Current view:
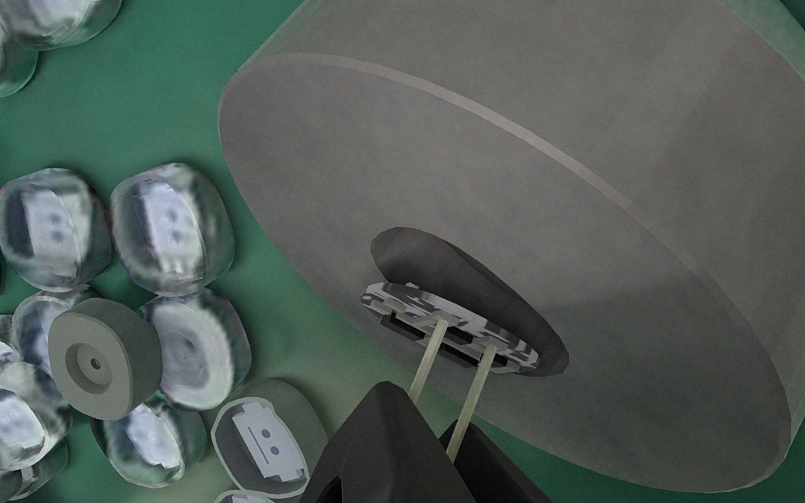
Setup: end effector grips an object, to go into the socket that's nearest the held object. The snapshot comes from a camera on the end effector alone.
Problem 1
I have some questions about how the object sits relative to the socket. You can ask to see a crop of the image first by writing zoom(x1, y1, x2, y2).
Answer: zoom(260, 73, 690, 503)
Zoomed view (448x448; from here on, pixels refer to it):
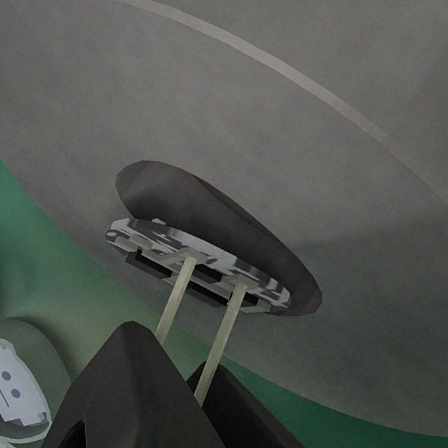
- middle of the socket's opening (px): (214, 242)
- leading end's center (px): (201, 255)
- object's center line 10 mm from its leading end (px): (173, 323)
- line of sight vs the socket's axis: 68°
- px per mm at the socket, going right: 7.5
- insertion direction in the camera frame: [0.56, -0.74, 0.38]
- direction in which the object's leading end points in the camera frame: [0.38, -0.87, 0.31]
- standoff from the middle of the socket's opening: 2 mm
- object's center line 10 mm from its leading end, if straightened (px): (160, 314)
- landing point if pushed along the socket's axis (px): (208, 244)

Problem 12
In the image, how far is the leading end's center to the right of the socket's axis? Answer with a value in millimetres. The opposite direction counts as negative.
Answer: 0

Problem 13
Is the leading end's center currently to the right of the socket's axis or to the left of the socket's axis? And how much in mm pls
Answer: 0 mm

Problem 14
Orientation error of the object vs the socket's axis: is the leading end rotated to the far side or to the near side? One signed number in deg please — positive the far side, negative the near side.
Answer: -5

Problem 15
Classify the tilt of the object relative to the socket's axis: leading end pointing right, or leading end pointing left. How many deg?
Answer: left, 12°

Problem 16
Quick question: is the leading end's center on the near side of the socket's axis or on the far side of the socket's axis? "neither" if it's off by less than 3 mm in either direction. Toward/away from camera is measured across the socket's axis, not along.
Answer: neither

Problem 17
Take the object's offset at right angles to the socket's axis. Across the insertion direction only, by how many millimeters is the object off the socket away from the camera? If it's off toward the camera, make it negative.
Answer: +2 mm
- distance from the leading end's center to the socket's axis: 2 mm
